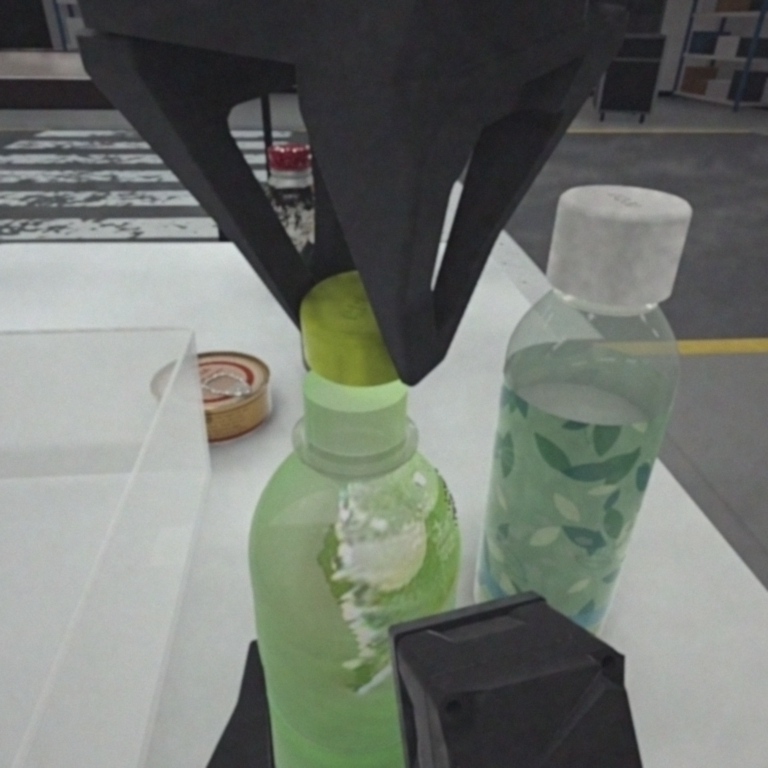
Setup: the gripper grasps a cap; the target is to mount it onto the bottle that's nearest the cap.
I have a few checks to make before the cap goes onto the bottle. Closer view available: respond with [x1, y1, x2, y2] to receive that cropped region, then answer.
[290, 250, 480, 440]
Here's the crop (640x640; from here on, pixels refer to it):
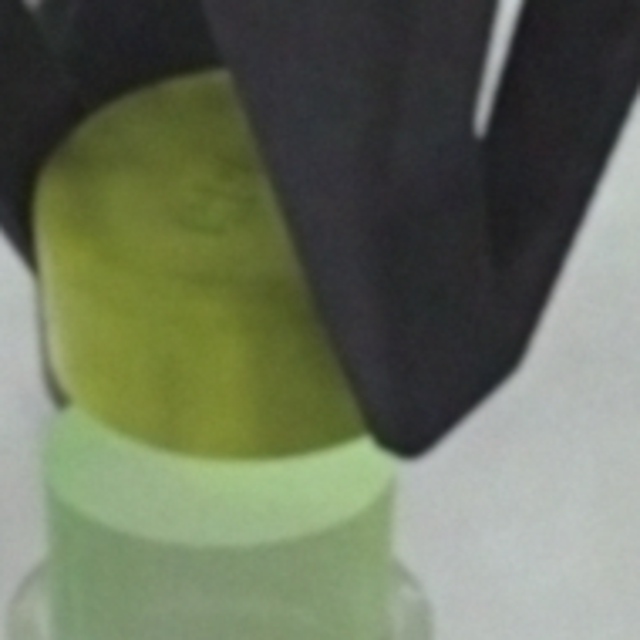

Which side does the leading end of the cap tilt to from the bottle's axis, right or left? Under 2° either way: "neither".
Right

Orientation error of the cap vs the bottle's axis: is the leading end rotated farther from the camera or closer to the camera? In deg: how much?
Farther, 10.4°

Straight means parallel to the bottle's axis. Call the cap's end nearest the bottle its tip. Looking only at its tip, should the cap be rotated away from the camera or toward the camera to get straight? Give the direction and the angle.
Toward the camera, 10.4°

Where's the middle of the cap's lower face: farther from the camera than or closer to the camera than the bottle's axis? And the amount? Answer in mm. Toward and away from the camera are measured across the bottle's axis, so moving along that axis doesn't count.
Farther, 7.9 mm
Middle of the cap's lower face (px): (254, 327)
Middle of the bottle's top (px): (220, 446)
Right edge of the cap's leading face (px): (457, 319)
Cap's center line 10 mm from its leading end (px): (248, 215)
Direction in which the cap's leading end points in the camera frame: [0.02, 0.75, 0.66]
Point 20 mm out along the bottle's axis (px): (217, 190)
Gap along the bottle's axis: 5.6 mm
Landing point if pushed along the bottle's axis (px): (254, 393)
